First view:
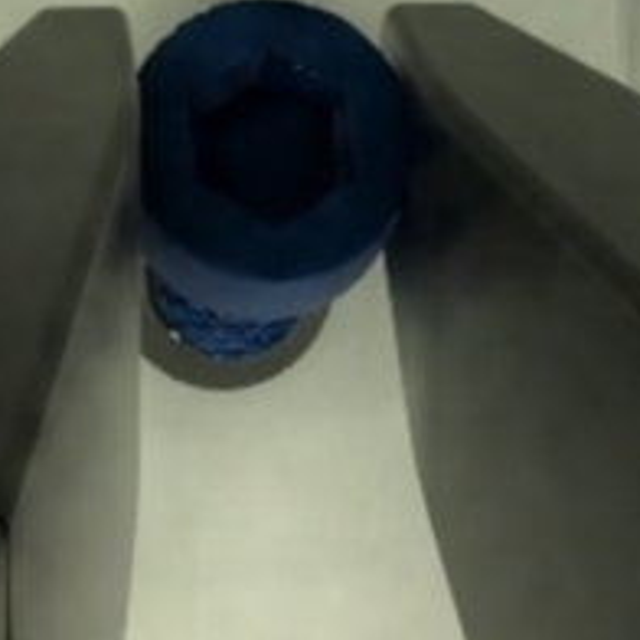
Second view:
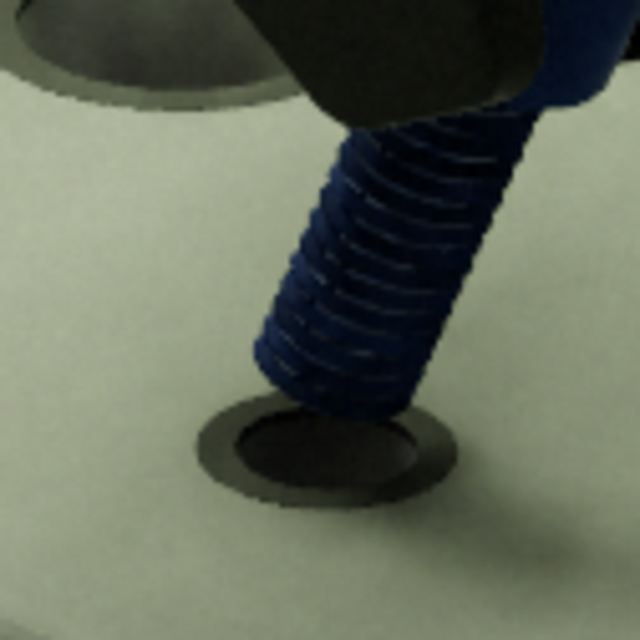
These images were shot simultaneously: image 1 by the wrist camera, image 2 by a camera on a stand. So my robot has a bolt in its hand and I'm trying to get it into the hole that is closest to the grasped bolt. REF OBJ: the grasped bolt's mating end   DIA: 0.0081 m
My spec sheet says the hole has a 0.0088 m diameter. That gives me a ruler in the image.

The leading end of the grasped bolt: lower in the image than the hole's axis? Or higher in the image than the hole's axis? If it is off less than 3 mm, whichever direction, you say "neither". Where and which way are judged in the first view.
neither

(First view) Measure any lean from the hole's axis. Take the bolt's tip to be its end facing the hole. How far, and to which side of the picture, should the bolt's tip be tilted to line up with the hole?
9° to the left

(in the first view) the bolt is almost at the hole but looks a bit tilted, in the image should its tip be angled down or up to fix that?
its tip should be angled up.
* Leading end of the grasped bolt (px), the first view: [229, 283]
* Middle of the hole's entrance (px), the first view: [223, 271]
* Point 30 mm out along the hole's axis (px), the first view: [380, 338]
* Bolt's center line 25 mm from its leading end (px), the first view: [264, 155]
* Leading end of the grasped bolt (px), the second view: [330, 377]
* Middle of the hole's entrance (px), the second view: [326, 447]
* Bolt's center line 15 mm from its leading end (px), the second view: [442, 125]
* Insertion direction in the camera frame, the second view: [-0.03, 0.86, 0.51]
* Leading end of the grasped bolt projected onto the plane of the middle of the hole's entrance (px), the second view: [329, 442]
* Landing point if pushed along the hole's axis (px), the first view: [214, 276]
